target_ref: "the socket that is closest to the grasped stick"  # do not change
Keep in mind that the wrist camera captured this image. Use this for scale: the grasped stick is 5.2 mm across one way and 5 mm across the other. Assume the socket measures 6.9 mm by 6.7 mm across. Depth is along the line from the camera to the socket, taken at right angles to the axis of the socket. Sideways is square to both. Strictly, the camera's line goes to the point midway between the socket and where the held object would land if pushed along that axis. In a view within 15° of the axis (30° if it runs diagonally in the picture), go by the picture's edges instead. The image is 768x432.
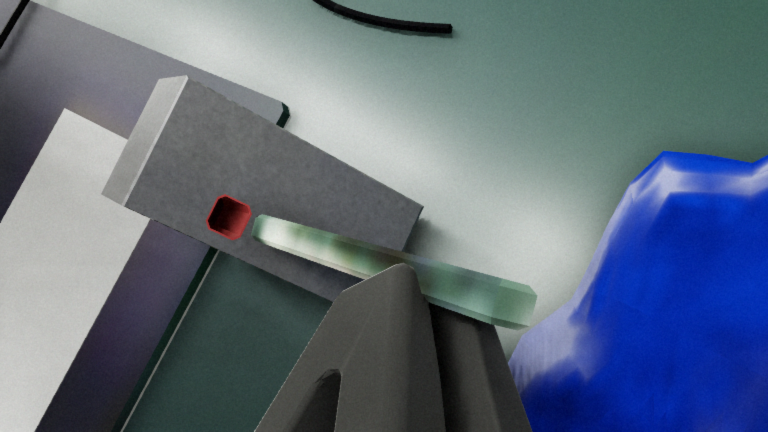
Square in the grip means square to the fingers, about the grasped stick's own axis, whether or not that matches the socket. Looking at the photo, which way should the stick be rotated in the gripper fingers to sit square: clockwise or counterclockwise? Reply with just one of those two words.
clockwise
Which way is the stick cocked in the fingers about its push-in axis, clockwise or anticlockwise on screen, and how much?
anticlockwise, 13°
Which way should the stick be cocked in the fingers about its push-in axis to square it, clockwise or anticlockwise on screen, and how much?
clockwise, 13°
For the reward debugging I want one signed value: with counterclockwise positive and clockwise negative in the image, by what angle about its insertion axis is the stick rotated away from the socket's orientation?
11°
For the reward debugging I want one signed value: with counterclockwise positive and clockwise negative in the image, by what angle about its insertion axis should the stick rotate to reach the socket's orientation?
-11°
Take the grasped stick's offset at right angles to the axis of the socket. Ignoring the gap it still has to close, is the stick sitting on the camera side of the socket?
No
